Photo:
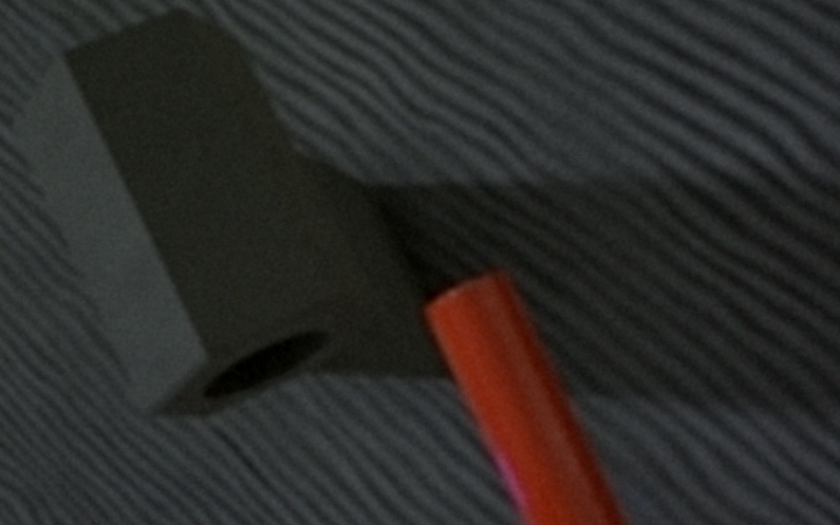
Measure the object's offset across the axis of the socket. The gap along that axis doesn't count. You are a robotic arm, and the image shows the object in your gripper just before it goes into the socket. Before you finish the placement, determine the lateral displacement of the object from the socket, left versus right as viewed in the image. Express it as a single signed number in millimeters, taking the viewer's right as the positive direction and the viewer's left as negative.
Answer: +18.2 mm
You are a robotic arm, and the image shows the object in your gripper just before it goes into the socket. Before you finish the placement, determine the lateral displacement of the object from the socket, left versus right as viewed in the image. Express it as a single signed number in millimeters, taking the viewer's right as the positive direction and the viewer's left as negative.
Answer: +18.2 mm
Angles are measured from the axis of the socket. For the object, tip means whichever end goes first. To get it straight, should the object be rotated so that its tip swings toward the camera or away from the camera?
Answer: Away from the camera
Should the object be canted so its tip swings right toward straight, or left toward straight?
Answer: Left
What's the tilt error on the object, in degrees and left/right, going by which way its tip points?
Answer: 2.2° right
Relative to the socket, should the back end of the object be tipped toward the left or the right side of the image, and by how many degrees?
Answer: Toward the right side, 2.2 degrees
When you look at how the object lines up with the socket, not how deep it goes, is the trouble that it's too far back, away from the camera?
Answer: No
